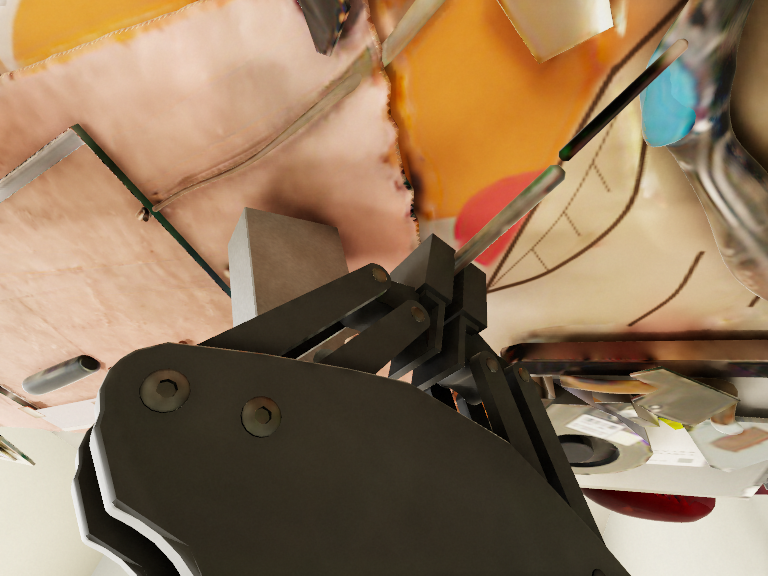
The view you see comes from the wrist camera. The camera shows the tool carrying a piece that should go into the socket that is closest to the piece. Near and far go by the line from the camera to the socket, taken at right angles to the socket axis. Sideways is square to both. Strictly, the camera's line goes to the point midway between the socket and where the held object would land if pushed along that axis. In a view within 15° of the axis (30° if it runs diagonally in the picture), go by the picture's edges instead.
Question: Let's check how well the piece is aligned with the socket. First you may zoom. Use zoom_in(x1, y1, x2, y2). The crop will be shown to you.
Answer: zoom_in(300, 330, 400, 430)
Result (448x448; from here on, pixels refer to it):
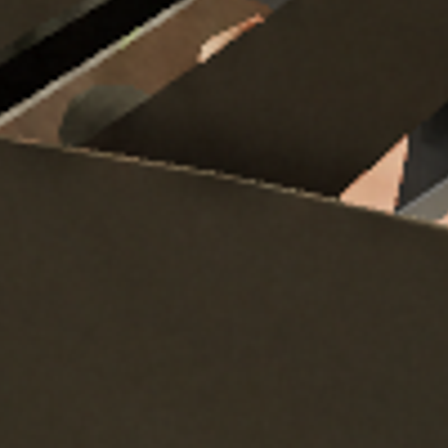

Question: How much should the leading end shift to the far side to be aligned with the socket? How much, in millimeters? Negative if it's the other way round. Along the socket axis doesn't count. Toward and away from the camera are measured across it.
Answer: -2

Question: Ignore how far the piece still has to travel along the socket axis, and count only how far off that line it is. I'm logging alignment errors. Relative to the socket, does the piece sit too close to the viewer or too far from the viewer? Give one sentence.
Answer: It sits too far from the viewer.

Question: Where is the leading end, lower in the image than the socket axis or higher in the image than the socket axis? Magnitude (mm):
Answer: 3 mm lower

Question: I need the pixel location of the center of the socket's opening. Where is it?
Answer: (125, 147)

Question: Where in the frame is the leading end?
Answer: (245, 97)

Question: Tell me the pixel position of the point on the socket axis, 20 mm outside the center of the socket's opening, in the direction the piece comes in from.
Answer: (257, 17)

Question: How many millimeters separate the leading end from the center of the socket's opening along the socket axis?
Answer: 11 mm

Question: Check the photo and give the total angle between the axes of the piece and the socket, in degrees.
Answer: 7
